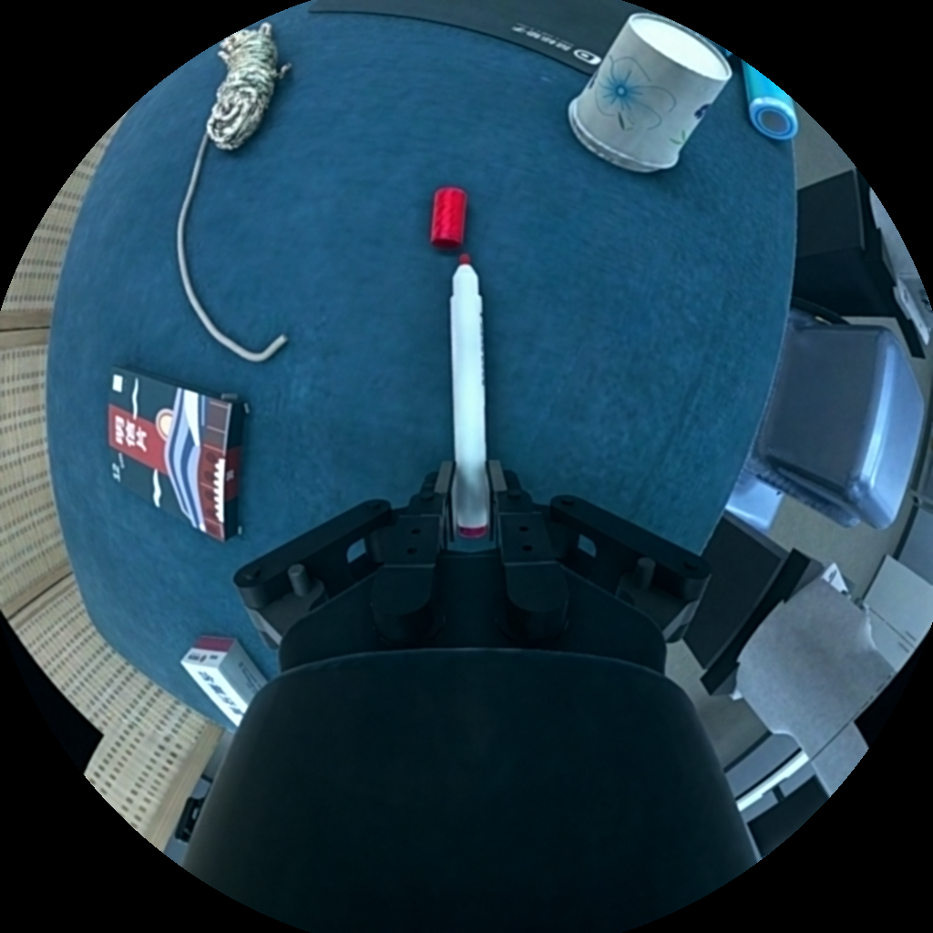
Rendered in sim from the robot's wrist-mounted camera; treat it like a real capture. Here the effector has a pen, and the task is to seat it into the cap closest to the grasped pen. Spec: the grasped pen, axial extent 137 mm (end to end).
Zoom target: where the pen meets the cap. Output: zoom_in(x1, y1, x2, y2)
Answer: zoom_in(410, 210, 530, 330)
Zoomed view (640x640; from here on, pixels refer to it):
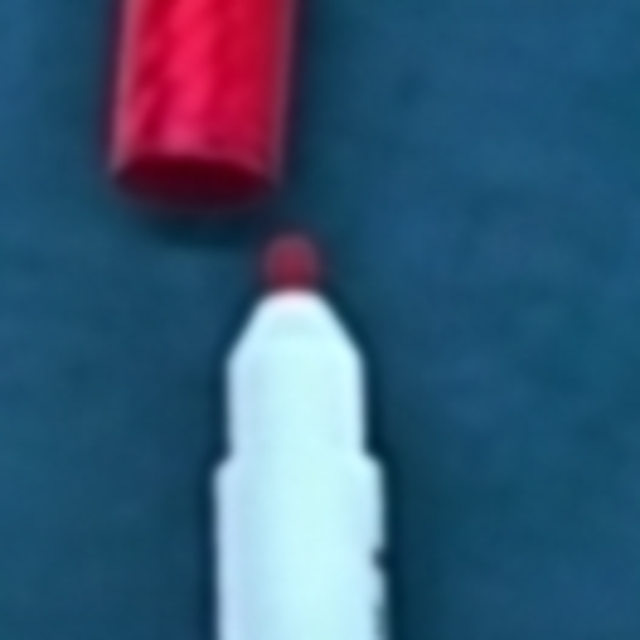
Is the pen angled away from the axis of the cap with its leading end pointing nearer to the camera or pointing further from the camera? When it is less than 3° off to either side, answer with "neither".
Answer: Further
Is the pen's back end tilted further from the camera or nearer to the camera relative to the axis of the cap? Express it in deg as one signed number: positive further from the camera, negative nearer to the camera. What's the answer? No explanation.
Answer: -9
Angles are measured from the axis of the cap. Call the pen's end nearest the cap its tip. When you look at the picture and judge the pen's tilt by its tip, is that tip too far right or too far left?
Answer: The tip is too far left.
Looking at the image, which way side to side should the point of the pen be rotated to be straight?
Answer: Right
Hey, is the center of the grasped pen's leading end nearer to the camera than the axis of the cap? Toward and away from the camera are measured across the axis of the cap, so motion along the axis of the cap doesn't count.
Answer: Yes
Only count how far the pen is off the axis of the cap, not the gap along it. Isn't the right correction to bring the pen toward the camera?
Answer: No
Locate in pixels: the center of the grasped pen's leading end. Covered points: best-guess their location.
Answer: (290, 242)
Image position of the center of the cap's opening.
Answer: (194, 185)
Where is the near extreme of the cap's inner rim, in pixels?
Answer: (194, 161)
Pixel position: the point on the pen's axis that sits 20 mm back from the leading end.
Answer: (296, 432)
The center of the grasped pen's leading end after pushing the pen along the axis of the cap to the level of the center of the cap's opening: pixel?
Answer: (295, 172)
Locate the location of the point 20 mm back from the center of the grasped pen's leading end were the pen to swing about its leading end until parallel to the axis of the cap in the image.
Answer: (276, 441)
